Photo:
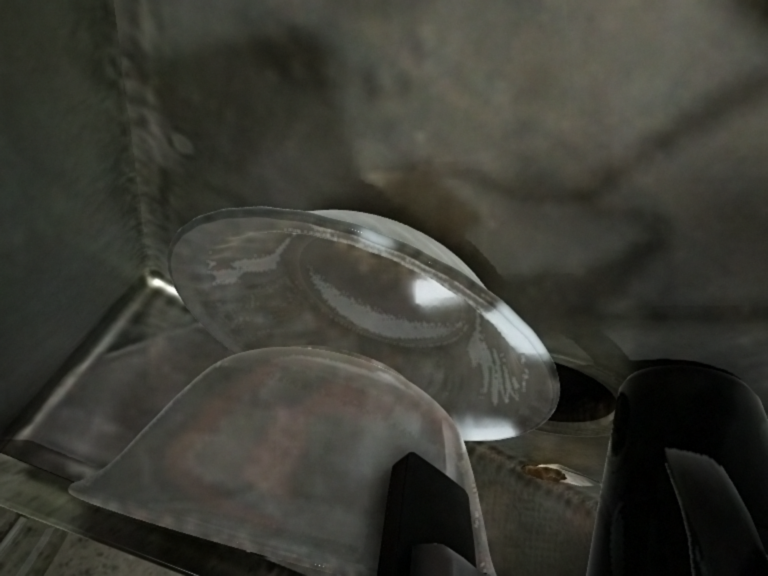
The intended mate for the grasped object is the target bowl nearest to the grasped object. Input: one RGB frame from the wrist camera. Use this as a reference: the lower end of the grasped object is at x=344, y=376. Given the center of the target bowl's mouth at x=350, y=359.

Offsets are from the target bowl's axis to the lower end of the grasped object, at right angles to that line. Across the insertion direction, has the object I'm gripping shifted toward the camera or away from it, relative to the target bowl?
It has shifted toward the camera.
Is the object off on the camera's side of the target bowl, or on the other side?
the camera's side
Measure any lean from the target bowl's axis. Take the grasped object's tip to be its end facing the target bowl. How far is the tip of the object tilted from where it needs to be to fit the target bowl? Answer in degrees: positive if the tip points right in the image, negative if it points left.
-7°
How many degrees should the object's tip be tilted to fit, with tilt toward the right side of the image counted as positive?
7°
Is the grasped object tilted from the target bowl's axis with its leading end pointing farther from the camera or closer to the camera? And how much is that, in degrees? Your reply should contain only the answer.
1 degree closer
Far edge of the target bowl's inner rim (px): x=330, y=406
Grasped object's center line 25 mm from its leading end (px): x=327, y=434
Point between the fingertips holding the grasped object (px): x=416, y=493
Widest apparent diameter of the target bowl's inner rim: 388 px
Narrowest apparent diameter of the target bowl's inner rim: 160 px
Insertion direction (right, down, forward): [0.32, -0.77, 0.55]
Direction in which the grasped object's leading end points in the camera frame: [0.22, -0.82, 0.53]
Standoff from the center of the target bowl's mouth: 13.2 mm
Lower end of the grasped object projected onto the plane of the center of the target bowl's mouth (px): x=355, y=350
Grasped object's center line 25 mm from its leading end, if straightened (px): x=321, y=432
